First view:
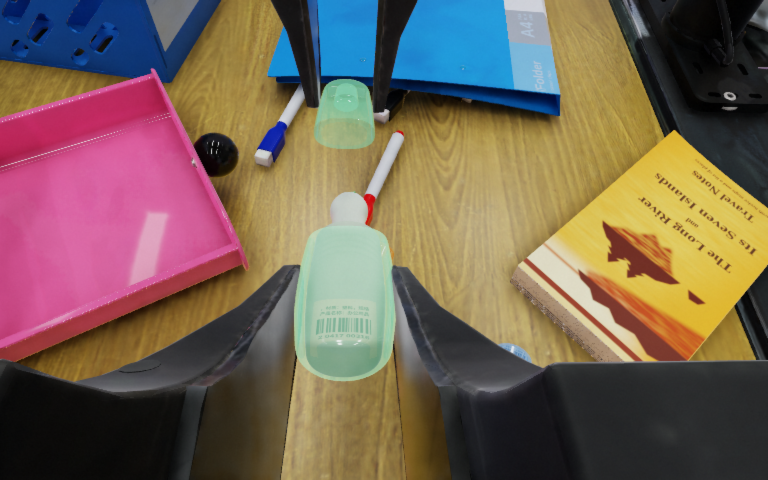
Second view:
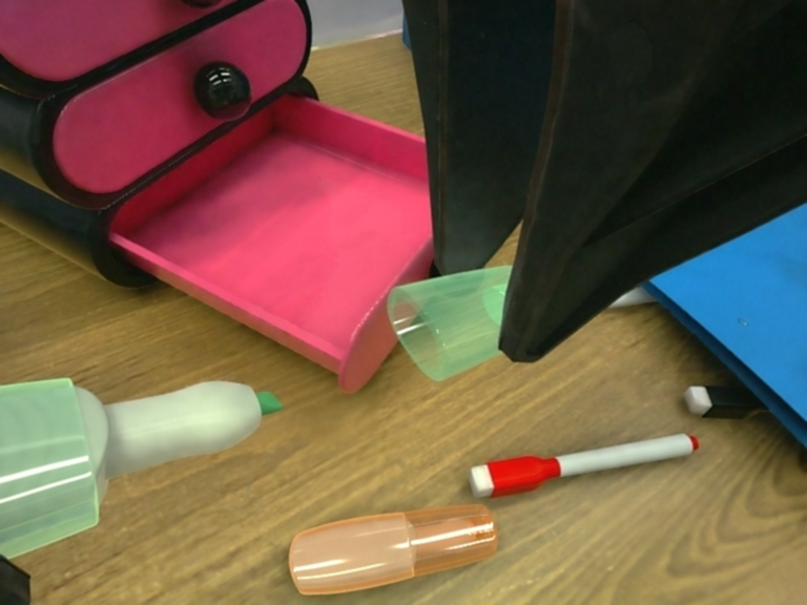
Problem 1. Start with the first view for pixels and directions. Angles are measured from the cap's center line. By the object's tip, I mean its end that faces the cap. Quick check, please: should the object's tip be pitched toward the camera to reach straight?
Yes
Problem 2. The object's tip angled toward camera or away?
away
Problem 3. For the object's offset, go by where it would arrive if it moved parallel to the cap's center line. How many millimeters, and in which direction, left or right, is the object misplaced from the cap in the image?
3.2 mm, right
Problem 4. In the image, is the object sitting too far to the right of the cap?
Yes
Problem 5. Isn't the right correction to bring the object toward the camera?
Yes
